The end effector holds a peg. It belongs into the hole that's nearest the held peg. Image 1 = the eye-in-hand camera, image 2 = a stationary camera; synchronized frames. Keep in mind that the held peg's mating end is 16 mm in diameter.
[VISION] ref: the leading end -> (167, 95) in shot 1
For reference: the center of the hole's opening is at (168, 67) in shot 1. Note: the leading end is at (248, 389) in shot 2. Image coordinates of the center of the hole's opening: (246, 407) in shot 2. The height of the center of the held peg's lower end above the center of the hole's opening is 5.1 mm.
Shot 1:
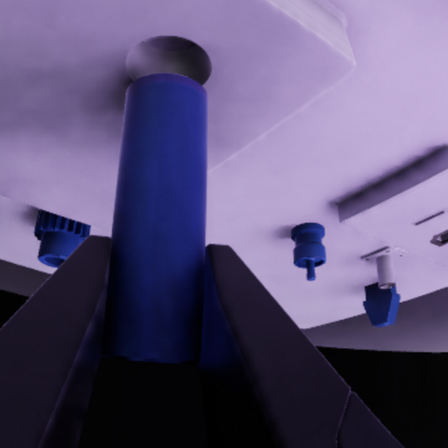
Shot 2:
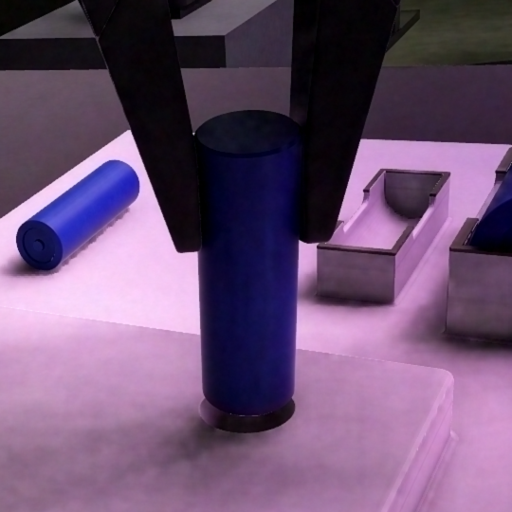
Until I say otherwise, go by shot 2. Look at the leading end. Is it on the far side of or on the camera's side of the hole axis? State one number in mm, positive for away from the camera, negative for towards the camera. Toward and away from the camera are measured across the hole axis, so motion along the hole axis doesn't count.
-2.3
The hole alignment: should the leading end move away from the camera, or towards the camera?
Away
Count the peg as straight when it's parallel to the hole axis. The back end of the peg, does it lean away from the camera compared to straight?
No
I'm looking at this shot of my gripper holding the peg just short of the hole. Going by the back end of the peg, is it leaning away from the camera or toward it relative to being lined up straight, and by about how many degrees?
Toward the camera, 7.9°
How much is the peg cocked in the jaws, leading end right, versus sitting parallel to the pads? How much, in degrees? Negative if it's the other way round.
0.0
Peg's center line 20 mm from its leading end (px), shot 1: (161, 190)
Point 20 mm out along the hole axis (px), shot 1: (162, 151)
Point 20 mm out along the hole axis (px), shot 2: (242, 308)
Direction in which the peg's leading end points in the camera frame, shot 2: [0.13, 0.80, 0.59]
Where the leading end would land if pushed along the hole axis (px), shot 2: (249, 413)
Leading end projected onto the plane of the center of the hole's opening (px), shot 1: (168, 76)
